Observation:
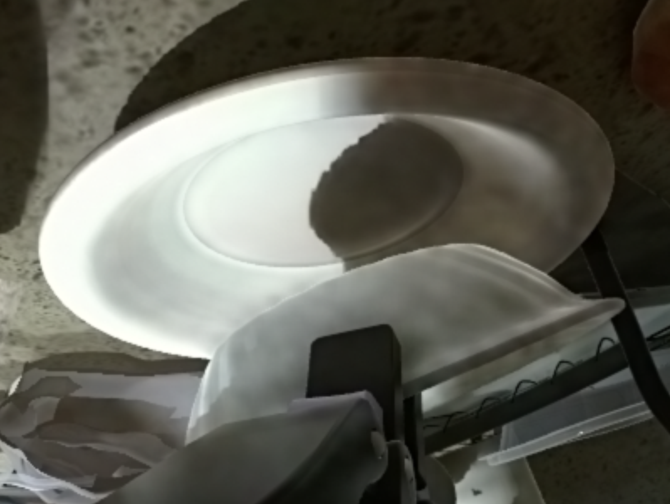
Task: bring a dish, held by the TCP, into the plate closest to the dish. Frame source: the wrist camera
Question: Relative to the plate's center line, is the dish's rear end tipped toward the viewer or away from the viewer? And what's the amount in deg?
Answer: 7.8 degrees away

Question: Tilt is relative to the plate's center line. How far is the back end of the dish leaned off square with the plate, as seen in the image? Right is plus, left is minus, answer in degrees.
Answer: 11.0°

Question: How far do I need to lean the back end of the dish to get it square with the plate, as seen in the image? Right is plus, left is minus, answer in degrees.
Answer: -11.0°

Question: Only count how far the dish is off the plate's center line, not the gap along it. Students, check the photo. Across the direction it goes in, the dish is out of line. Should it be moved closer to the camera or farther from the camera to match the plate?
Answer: Farther
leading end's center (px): (352, 307)
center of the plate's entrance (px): (338, 274)
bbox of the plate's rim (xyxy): [79, 112, 582, 357]
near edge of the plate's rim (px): (308, 118)
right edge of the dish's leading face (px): (479, 256)
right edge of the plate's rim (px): (575, 228)
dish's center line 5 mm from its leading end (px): (356, 319)
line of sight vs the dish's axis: 77.3 degrees
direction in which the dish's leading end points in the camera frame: [-0.39, -0.85, 0.36]
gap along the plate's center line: 16 mm
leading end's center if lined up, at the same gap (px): (345, 312)
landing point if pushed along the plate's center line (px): (344, 270)
